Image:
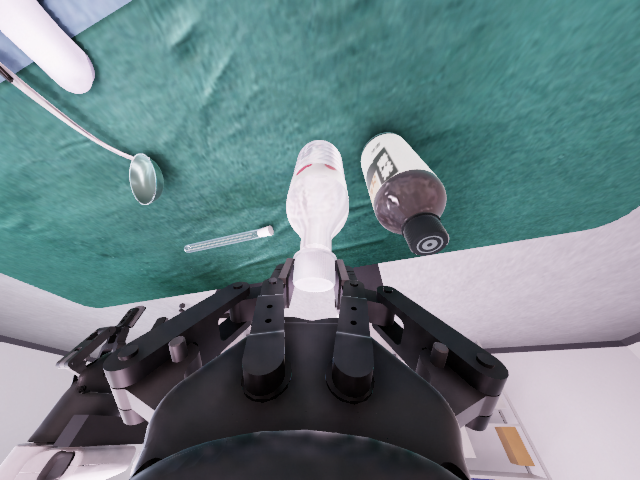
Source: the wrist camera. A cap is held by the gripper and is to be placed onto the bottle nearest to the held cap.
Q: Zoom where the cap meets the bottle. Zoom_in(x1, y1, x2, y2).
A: zoom_in(250, 210, 350, 310)
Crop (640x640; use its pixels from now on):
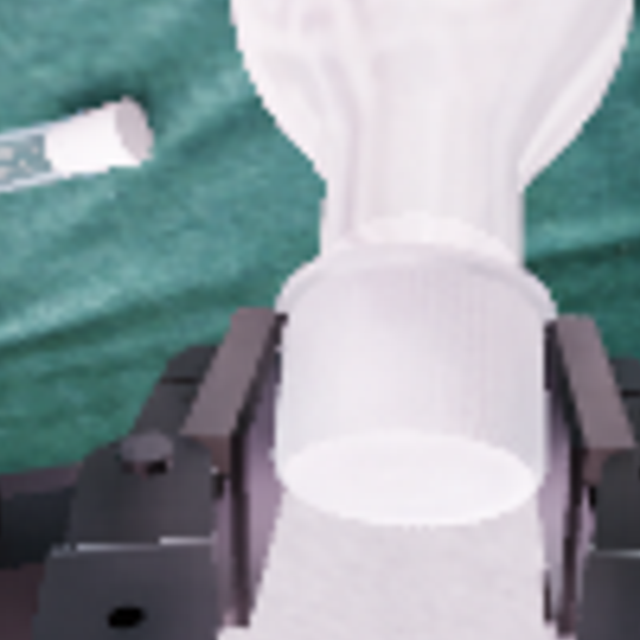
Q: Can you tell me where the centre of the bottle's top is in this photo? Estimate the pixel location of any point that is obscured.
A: [419, 285]
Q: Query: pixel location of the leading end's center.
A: [416, 315]
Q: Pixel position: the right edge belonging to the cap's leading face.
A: [553, 320]
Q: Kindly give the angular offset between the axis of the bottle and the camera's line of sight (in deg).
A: 49°
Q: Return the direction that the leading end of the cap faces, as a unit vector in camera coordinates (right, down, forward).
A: [0.02, -0.82, 0.57]
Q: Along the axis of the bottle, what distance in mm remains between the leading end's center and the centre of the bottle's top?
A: 5.3 mm
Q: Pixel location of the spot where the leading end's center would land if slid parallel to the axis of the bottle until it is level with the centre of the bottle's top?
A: [417, 283]
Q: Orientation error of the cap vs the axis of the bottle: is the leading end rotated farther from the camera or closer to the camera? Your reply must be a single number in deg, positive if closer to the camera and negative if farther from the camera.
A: 10
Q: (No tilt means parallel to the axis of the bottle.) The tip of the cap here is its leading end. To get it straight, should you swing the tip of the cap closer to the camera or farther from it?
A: farther
